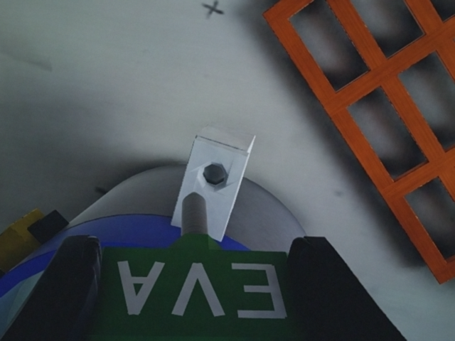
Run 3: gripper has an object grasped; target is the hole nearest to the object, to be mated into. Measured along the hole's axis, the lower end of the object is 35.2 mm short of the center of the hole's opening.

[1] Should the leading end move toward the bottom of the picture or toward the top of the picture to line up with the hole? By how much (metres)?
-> down, 0.0046 m

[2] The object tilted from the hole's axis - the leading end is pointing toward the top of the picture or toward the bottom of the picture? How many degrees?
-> up, 10°

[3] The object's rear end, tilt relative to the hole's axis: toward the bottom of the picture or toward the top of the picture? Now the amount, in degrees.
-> down, 10°

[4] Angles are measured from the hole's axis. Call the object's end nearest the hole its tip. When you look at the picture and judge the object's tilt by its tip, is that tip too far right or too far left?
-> The tip is too far left.

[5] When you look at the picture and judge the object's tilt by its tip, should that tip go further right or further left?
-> The tip should go further right.

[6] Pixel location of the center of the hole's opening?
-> [212, 176]

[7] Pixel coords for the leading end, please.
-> [193, 195]

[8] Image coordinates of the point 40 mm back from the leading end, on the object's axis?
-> [195, 296]

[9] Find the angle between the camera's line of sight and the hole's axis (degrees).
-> 18°

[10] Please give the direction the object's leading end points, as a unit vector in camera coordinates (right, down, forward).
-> [-0.07, -0.42, 0.91]

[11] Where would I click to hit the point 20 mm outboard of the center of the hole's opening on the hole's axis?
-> [200, 194]

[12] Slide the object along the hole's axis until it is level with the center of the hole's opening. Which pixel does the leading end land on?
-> [216, 163]

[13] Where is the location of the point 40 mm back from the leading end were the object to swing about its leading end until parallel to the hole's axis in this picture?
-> [148, 260]
